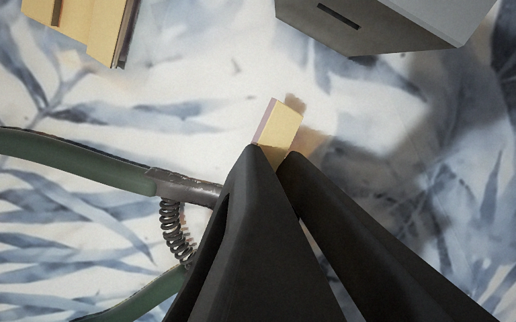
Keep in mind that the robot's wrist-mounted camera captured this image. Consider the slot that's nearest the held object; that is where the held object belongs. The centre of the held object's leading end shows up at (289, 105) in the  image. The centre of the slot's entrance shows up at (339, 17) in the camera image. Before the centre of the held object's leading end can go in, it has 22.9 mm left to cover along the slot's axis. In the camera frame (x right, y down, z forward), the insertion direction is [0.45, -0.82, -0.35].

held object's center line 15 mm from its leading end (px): (266, 153)
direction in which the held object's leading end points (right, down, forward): [0.41, -0.89, -0.20]
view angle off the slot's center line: 78°
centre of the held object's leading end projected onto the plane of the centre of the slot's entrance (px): (335, 22)
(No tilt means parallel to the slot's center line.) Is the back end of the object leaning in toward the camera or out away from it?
toward
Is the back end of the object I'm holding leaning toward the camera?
Yes.
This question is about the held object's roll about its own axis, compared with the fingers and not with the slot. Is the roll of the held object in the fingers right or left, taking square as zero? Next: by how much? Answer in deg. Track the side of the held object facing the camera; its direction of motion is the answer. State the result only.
right, 9°
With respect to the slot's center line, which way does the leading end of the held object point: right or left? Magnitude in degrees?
left, 4°
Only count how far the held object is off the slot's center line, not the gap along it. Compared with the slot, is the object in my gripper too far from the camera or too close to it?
It's too far from the camera.
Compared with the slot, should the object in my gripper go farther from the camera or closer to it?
It should go closer to the camera.
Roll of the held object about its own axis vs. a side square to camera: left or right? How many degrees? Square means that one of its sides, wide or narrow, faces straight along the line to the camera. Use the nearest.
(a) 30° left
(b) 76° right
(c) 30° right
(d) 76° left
c
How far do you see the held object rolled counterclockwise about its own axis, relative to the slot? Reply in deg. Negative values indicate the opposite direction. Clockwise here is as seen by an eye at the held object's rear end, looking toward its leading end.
-24
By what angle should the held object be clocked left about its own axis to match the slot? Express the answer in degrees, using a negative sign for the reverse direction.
24
